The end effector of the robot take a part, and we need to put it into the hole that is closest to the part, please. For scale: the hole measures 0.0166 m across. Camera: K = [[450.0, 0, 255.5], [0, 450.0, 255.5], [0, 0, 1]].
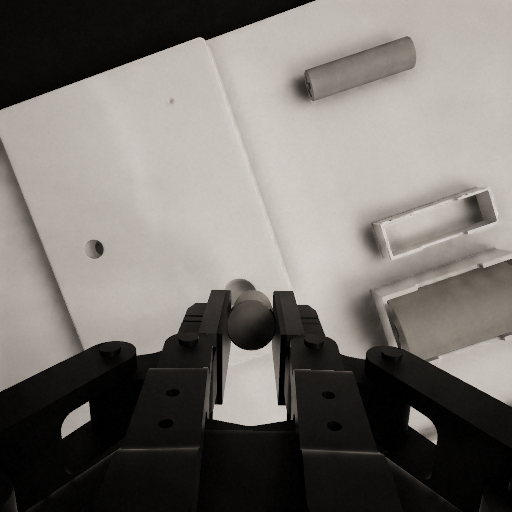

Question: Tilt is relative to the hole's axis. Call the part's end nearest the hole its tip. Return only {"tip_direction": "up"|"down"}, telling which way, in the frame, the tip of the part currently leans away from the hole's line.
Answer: {"tip_direction": "down"}
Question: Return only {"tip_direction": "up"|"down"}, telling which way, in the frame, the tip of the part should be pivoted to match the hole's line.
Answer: {"tip_direction": "up"}
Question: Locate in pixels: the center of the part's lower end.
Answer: x=252, y=308
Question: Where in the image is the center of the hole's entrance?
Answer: x=239, y=296
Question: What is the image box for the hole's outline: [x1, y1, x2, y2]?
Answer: [221, 279, 256, 313]
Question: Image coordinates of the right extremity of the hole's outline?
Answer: x=257, y=296
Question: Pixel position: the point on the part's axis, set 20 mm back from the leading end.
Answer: x=252, y=314
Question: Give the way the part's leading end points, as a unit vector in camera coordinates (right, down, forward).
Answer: [0.00, 0.01, 1.00]
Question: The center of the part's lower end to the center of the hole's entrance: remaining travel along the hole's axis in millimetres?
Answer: Can't tell exactly when looking along the axis: probably 14 to 37 mm. A look from the side would settle it.
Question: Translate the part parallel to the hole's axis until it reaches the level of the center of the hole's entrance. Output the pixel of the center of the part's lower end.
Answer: x=253, y=297
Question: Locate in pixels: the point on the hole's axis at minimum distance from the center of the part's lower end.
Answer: x=236, y=307
